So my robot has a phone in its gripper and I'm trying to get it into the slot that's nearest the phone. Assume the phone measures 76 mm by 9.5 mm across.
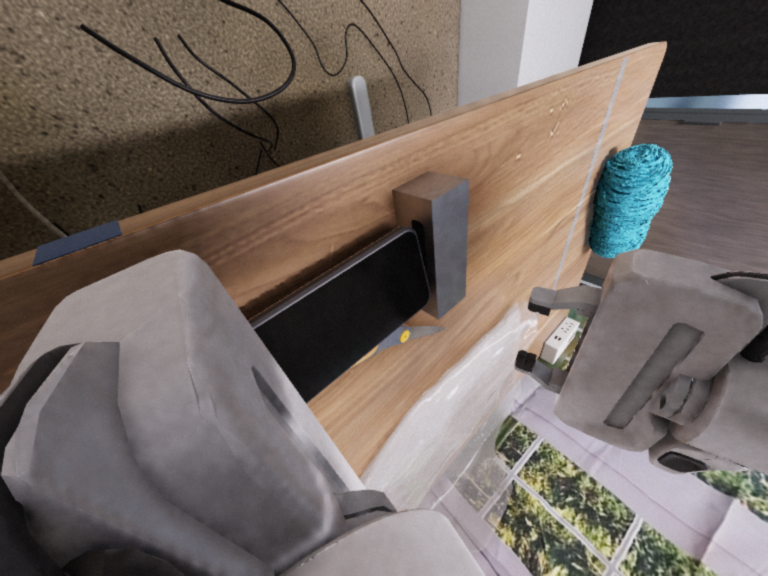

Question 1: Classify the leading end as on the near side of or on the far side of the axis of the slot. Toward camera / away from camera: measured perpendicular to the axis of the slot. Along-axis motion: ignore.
near side

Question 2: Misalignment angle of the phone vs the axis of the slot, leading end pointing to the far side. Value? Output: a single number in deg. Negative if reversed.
-1

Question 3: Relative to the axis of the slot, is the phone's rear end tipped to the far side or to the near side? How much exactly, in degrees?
far side, 1°

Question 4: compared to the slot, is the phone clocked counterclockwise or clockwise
counterclockwise
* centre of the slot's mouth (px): [421, 263]
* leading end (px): [421, 263]
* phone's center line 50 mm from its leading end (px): [375, 296]
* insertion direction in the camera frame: [0.73, -0.52, 0.44]
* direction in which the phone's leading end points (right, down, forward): [0.74, -0.53, 0.42]
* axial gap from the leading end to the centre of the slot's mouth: 2 mm
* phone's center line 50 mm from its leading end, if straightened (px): [376, 295]
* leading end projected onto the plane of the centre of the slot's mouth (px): [423, 262]
